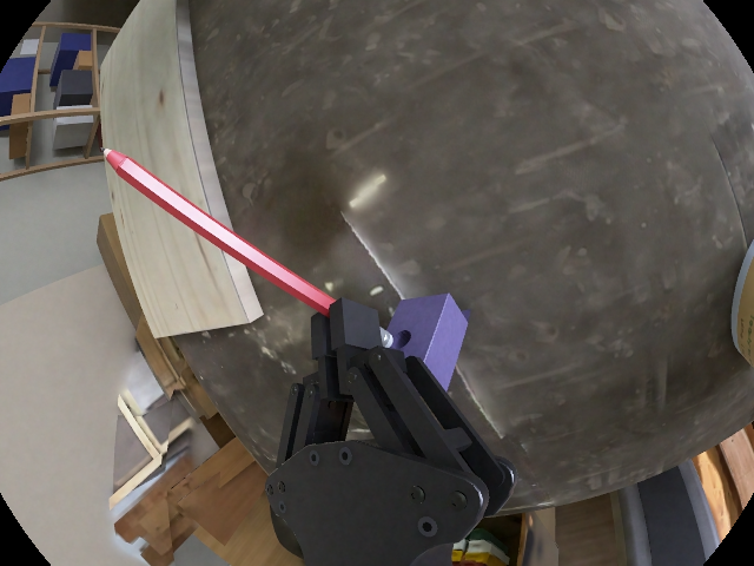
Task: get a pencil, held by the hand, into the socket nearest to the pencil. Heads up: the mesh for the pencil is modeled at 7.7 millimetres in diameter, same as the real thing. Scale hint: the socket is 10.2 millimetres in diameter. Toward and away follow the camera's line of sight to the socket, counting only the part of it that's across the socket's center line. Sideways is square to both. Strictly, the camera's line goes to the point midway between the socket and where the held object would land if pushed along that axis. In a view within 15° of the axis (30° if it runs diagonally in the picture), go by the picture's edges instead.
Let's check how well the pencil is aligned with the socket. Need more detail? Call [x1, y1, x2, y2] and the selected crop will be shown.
[330, 290, 450, 410]
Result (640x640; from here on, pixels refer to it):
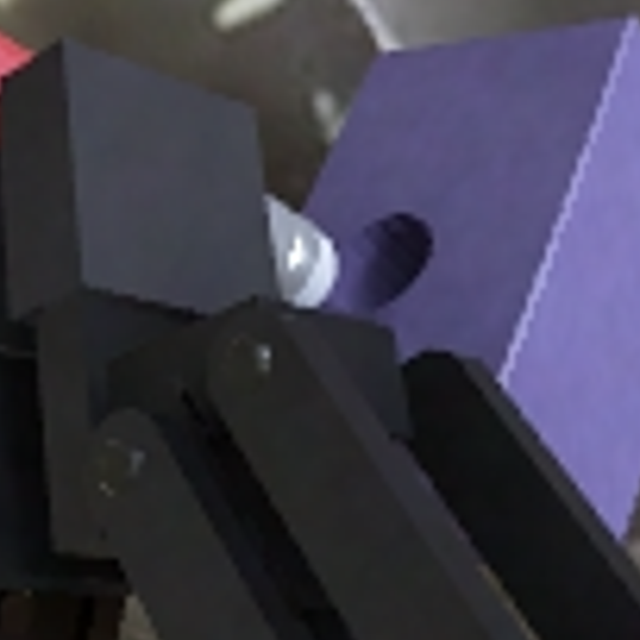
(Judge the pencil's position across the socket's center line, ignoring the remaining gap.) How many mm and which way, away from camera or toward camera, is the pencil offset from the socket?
5 mm toward the camera.
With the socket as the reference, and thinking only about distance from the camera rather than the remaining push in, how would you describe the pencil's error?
Closer to the camera than the target
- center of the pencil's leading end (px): (311, 280)
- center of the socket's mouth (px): (379, 262)
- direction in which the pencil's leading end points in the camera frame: [0.70, 0.51, 0.50]
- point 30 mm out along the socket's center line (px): (168, 23)
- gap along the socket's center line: 7 mm
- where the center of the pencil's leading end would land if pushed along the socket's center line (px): (360, 332)
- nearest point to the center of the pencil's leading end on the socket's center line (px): (332, 209)
